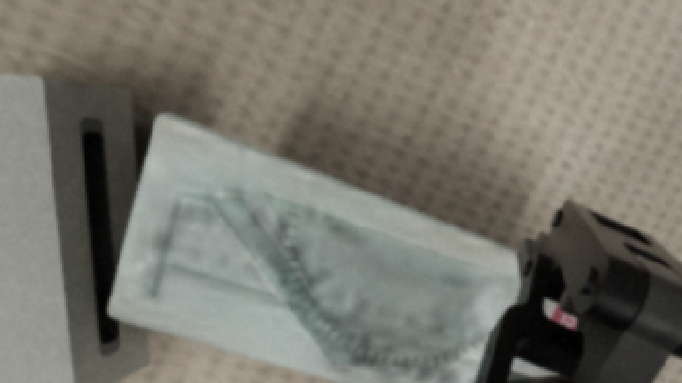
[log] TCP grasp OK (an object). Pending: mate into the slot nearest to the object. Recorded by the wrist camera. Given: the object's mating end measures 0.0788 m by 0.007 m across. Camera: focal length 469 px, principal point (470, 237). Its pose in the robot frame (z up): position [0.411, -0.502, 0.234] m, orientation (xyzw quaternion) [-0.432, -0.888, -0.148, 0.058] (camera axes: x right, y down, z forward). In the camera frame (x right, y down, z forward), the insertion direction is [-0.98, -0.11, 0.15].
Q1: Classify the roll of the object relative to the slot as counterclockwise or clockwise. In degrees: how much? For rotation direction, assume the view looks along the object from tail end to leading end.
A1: counterclockwise, 4 deg

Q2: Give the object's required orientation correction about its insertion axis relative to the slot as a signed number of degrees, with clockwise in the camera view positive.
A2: 4°

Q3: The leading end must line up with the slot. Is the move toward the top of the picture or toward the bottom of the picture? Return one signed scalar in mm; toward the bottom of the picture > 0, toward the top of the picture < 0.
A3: 9.8

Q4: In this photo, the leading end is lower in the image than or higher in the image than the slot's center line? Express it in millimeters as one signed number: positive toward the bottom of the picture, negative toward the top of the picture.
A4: -9.8

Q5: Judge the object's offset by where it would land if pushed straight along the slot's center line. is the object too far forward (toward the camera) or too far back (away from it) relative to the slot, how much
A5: too far forward, 8.9 mm

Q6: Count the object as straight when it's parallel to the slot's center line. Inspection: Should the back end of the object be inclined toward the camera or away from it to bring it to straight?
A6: The back end should be inclined 23° toward the camera.

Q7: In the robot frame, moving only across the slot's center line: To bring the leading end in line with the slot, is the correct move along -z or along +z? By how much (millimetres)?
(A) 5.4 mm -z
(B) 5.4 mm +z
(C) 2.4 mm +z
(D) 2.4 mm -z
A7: A

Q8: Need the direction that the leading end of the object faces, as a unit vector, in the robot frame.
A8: [0.27, -0.96, -0.08]

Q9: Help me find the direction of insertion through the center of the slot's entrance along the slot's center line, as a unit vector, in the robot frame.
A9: [0.53, -0.75, -0.39]

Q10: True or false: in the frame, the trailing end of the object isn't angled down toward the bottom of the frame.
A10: False

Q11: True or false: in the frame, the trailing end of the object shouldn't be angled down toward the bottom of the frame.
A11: True

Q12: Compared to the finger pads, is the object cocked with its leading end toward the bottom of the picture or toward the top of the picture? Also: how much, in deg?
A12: up, 1 deg

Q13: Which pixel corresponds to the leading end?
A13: (132, 217)

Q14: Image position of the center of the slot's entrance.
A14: (101, 241)

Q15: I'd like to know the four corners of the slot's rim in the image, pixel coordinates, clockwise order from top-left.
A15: (81, 131), (102, 131), (118, 338), (100, 346)

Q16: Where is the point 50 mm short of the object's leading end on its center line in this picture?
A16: (276, 268)

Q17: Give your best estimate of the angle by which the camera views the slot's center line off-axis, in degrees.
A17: 43 deg

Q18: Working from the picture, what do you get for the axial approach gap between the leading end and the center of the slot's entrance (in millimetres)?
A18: 19.7 mm

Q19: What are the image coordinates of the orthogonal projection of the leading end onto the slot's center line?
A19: (148, 247)

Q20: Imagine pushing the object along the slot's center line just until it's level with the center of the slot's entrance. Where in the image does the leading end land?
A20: (83, 212)

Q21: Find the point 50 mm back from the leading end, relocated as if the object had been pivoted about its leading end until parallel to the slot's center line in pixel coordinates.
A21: (265, 233)

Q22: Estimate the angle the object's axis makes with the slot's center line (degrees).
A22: 26 deg
